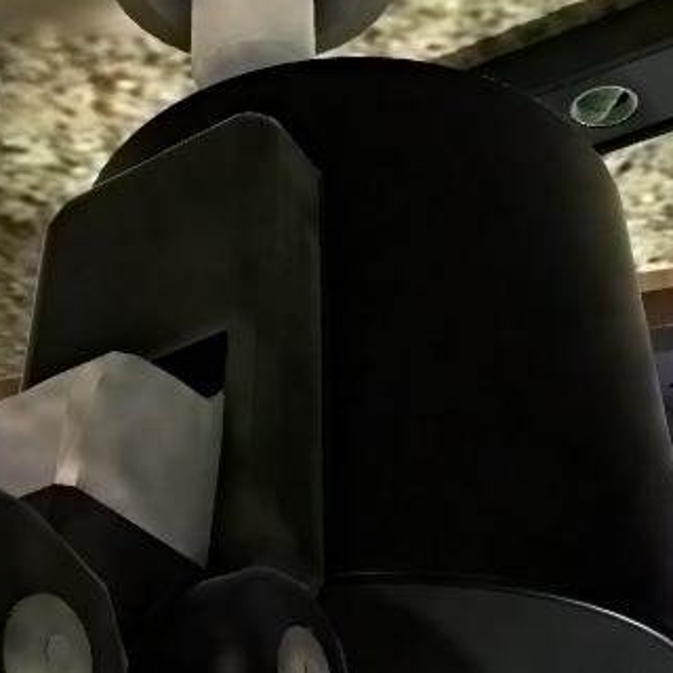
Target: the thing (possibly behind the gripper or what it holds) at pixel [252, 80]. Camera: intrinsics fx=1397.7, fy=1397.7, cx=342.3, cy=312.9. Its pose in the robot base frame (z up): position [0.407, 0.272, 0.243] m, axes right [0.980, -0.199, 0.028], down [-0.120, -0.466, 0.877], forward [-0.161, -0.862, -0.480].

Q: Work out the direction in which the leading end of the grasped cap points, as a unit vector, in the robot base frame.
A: [-0.04, -0.18, -0.98]

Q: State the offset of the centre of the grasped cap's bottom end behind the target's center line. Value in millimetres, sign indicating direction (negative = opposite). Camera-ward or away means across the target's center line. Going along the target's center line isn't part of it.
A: 7

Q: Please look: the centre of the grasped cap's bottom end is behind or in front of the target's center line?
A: behind

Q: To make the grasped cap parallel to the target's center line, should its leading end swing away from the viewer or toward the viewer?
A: toward

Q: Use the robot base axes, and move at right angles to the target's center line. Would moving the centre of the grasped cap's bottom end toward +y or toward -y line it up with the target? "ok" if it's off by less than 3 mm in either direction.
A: +y

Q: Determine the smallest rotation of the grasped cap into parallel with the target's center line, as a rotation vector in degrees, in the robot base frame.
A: [10, -2, 0]

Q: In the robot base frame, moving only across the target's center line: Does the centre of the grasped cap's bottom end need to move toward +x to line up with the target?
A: no

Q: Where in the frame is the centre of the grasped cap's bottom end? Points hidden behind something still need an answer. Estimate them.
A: [352, 264]

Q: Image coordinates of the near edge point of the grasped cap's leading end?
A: [357, 54]

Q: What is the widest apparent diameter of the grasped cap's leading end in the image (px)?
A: 546 px

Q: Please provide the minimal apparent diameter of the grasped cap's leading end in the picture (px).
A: 363 px

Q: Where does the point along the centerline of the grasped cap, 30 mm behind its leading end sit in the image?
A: [363, 542]

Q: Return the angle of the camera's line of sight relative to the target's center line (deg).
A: 52°

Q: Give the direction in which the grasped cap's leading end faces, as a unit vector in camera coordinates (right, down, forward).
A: [-0.03, -0.78, 0.63]

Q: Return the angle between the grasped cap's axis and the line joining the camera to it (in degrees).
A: 49°

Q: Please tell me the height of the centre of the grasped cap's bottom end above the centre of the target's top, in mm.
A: 17 mm

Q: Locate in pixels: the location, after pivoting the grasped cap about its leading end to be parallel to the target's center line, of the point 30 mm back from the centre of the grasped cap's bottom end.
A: [363, 569]

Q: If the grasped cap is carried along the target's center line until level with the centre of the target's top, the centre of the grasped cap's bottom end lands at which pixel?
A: [347, 121]

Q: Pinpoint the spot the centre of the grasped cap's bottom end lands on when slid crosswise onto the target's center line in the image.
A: [252, 227]

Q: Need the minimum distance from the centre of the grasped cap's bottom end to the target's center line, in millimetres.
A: 11 mm
